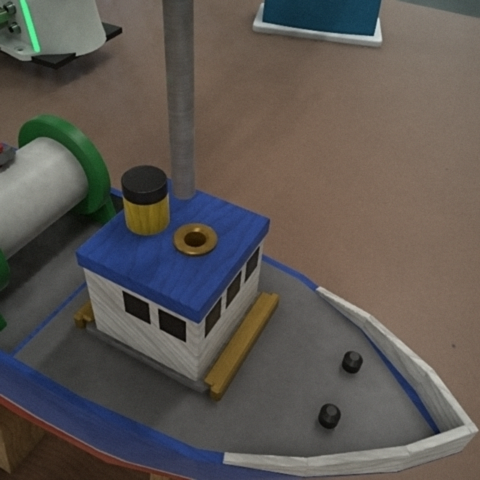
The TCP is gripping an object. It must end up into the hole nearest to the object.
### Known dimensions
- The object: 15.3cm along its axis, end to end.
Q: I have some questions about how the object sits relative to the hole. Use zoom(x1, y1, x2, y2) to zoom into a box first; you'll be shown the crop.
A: zoom(80, 110, 270, 300)
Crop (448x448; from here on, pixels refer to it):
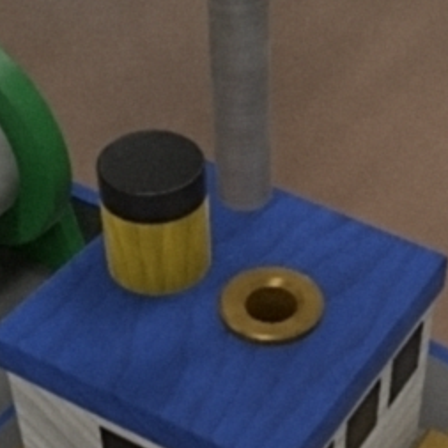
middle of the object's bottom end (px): (244, 203)
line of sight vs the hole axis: 46.2°
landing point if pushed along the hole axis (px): (246, 312)
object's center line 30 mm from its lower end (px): (239, 20)
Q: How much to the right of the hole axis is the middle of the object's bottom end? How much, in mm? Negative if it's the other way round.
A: -4
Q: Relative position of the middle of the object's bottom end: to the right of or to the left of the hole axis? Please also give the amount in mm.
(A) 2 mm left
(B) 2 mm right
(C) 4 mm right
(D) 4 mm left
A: D
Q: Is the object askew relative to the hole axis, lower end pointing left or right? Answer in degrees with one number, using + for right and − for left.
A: 0.6
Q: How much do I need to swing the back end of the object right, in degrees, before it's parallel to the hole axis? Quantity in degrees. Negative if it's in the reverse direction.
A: 0.6
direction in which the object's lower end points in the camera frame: [-0.05, 0.72, 0.69]
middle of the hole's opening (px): (271, 300)
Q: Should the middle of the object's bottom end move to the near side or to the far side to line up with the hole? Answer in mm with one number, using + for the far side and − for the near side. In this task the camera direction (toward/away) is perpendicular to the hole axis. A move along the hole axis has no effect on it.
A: 3
